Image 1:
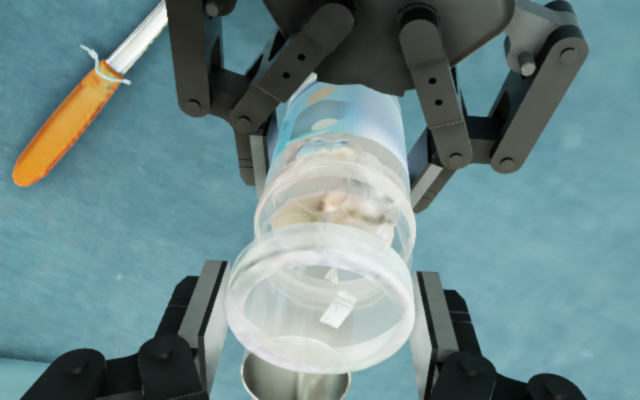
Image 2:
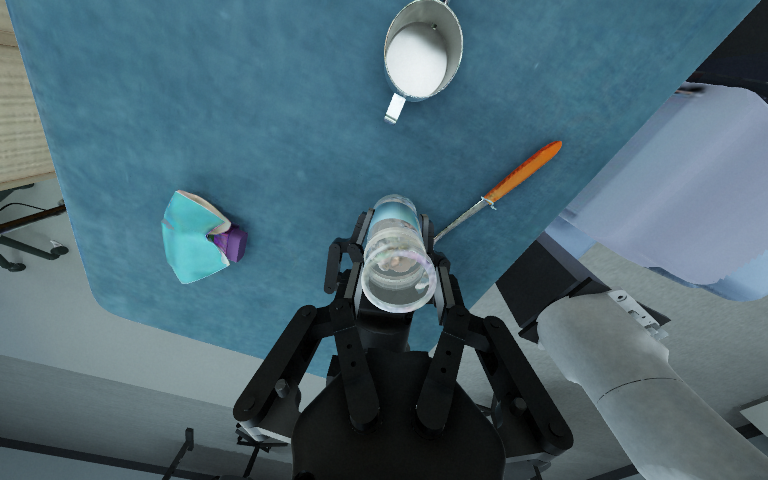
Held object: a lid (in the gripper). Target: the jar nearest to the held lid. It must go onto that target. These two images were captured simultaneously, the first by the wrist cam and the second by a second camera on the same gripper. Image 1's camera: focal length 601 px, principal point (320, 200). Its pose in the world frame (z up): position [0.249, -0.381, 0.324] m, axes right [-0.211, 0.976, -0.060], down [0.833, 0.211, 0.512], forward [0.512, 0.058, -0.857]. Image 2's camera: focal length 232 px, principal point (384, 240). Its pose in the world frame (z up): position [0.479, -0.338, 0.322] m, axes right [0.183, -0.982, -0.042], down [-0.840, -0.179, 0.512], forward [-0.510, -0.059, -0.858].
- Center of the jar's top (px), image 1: (330, 256)
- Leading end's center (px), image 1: (320, 291)
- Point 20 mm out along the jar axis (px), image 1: (326, 296)
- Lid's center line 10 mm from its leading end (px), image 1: (319, 316)
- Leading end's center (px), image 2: (398, 275)
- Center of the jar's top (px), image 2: (395, 267)
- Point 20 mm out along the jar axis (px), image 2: (395, 283)
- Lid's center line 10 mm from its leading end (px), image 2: (398, 282)
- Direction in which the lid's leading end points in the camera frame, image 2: [0.05, -0.39, 0.92]
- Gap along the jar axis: 14 mm
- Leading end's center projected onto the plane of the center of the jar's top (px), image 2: (398, 264)
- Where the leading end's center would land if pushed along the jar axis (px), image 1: (323, 262)
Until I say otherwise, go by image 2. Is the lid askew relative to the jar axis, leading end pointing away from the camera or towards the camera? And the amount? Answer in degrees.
8 degrees away
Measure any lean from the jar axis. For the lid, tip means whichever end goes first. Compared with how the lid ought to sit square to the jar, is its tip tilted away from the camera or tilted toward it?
Away from the camera
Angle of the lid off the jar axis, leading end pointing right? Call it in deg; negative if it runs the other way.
0
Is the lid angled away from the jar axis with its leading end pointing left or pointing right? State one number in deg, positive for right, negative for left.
0
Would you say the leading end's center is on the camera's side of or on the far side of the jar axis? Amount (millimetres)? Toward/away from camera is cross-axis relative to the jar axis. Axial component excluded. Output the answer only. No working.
3 mm to the camera's side
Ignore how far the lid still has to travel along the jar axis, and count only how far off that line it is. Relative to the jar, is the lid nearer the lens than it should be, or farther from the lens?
Nearer
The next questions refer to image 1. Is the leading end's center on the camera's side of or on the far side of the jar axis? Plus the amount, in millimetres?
3 mm to the far side
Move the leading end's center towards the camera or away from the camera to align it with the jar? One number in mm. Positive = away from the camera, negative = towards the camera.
-3
